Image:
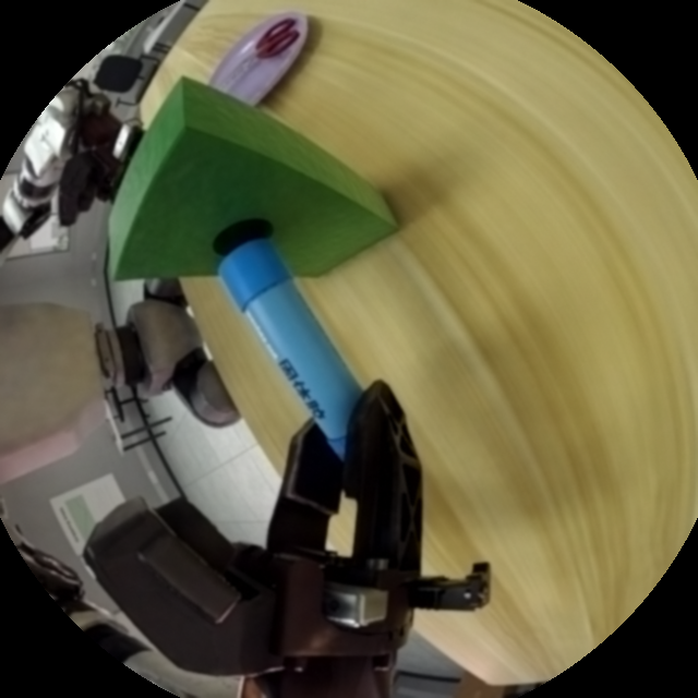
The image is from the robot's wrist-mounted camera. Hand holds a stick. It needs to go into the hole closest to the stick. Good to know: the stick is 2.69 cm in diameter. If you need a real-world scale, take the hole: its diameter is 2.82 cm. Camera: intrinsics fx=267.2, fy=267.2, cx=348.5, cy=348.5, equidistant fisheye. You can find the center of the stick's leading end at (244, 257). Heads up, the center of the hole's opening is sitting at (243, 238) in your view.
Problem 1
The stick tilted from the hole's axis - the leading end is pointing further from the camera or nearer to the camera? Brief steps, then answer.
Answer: If it were straight, the stick would be seen about 63° from end-on
It's seen about 67° from end-on
Its tail end leans 67 - 63 = 4° further from the camera, so its leading end points nearer to the camera
=> Nearer

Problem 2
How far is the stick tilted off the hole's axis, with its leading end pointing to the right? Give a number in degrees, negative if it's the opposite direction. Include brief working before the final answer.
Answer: Leading end at (244, 257)
50 mm back along its center line: (305, 355)
If it were straight, that would be at (283, 366)
The difference has a component of 25.1 px to the right
At about 2.45 px/mm, that's 25.1 / 2.45 = 10.2 mm
Its tail end leans asin(10.2 / 50) = 12° that way, so its leading end points to the left
=> -12

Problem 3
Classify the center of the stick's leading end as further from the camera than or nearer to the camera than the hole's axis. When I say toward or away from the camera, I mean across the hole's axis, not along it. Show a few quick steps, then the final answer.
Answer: Leading end at (244, 257), hole at (243, 238)
Gap along the axis ≈ 7.5 mm
Pushed straight in, it lands at (240, 243)
Its miss has a component of 3.8 px further from the camera
Scale that way ≈ 1.11 px/mm
Offset = 3.8 / 1.11 = 3.4 mm
=> Further

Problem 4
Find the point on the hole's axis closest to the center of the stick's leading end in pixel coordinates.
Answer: (247, 252)
